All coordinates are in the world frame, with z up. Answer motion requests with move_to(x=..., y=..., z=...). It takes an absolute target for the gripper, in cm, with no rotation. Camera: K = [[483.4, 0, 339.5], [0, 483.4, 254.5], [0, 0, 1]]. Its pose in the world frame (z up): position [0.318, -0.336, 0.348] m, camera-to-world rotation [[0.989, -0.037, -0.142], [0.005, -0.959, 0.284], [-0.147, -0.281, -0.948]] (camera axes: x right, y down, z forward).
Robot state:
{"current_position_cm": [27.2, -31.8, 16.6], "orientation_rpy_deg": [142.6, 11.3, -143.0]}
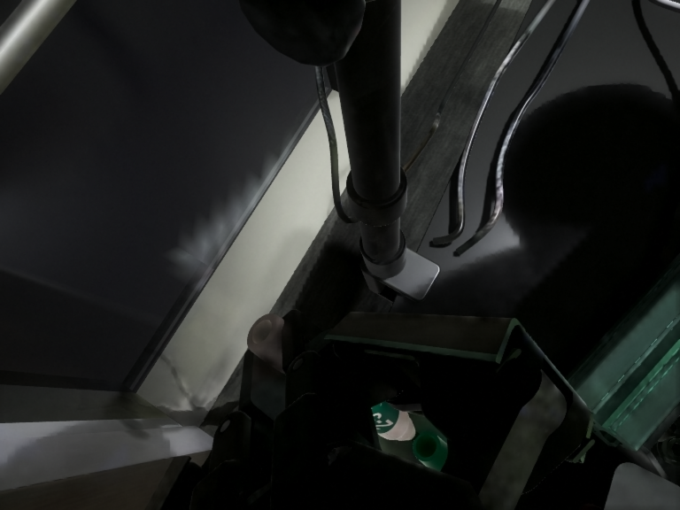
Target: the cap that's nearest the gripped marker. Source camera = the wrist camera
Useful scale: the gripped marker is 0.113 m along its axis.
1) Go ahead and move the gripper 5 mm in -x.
move_to(x=26.7, y=-31.8, z=16.6)
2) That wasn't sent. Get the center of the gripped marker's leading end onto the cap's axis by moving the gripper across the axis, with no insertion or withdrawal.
move_to(x=26.5, y=-31.4, z=16.1)
